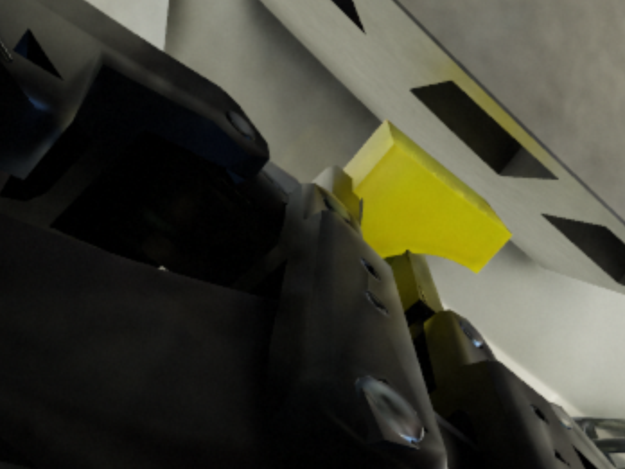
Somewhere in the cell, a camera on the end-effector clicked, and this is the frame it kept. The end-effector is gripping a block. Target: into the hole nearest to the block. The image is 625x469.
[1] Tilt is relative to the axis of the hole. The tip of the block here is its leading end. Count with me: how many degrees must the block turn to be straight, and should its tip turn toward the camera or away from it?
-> 15.6 degrees, away from the camera.
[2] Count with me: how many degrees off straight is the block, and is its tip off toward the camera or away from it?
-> 15.6 degrees, toward the camera.
